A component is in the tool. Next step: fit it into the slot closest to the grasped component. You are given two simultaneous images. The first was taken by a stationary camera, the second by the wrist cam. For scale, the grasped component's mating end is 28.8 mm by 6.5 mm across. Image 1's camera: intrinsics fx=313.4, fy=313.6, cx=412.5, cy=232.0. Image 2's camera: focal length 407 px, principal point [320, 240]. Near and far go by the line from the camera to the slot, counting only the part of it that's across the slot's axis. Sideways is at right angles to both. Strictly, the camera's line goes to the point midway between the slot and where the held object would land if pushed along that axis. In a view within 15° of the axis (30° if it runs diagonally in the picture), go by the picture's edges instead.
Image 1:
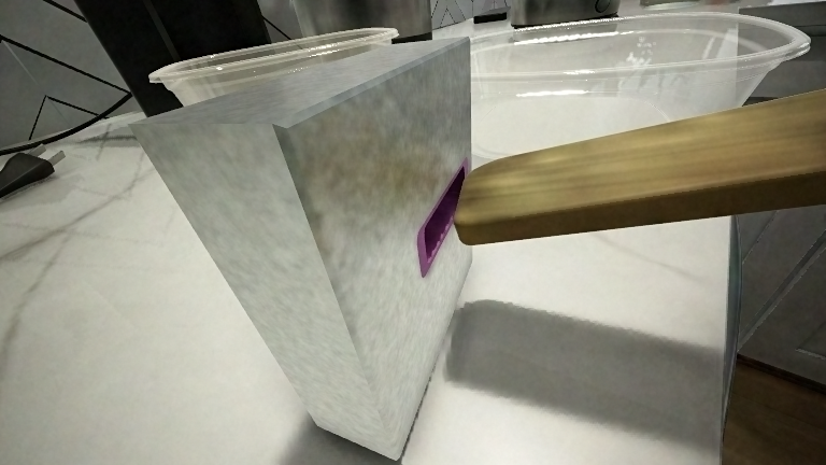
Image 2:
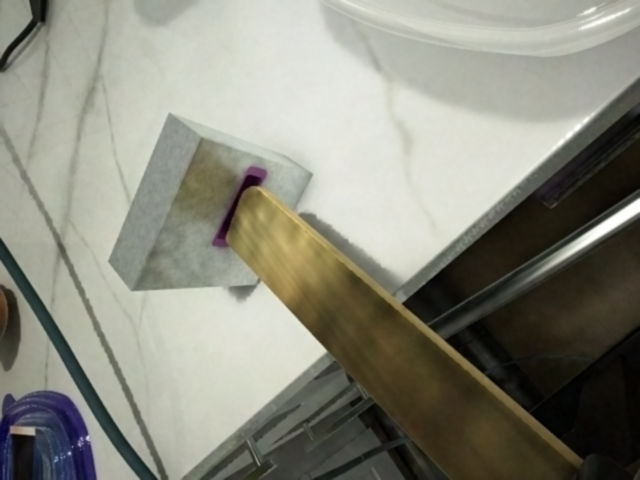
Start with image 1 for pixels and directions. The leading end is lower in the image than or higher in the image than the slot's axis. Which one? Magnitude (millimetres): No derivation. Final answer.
2.4 mm higher
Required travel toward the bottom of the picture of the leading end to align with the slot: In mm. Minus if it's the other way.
+2.4
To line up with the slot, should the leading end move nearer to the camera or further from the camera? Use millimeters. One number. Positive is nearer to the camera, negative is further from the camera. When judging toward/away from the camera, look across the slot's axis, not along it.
-0.5
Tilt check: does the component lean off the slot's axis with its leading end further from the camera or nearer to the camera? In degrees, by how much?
6.1 degrees further
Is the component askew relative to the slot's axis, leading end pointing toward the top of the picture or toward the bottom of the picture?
down
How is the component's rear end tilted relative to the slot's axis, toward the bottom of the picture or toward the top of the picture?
up
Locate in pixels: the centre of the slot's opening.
[448, 209]
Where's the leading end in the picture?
[461, 200]
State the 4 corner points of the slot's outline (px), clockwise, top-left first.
[464, 164], [465, 195], [427, 266], [423, 229]
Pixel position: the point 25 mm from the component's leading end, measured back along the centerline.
[578, 181]
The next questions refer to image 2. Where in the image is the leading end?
[240, 209]
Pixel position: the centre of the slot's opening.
[239, 208]
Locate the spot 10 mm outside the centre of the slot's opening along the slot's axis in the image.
[253, 220]
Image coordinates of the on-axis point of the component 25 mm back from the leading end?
[267, 236]
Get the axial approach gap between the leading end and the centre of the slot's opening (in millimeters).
3.1
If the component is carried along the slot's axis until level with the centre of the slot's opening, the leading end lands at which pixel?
[236, 206]
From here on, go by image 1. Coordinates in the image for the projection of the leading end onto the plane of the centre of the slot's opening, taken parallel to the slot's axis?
[448, 199]
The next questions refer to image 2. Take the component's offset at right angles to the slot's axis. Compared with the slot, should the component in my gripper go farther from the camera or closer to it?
It should go farther from the camera.
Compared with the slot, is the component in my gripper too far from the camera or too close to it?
It's too close to the camera.
